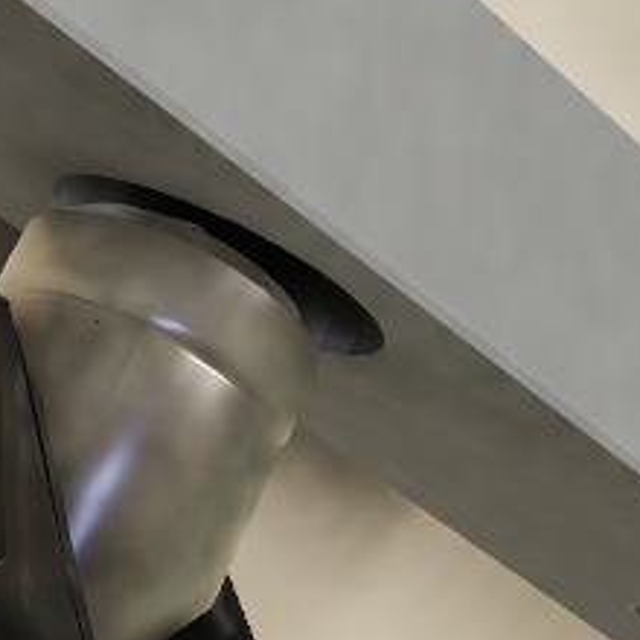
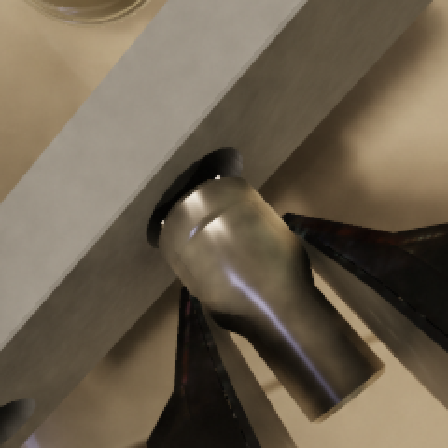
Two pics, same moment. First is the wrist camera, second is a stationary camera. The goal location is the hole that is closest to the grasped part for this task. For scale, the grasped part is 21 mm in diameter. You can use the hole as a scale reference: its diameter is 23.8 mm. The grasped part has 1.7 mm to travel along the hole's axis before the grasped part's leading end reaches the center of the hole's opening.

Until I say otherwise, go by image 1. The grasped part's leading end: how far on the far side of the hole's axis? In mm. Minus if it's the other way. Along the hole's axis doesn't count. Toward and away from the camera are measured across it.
0.2
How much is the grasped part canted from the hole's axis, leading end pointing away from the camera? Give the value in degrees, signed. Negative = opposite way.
8.6
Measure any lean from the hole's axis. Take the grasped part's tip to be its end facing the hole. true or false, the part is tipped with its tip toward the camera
false
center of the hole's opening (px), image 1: [214, 267]
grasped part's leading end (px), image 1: [180, 279]
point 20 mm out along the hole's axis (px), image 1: [79, 544]
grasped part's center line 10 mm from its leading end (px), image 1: [115, 409]
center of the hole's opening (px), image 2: [196, 201]
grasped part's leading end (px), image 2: [200, 213]
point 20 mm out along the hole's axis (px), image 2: [272, 274]
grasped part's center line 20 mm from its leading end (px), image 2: [264, 292]
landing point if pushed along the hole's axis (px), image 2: [194, 207]
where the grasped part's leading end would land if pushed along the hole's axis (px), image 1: [191, 257]
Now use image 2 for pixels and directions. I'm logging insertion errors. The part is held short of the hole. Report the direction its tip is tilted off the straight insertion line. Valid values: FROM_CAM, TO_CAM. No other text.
FROM_CAM
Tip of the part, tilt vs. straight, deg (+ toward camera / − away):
-6.5°
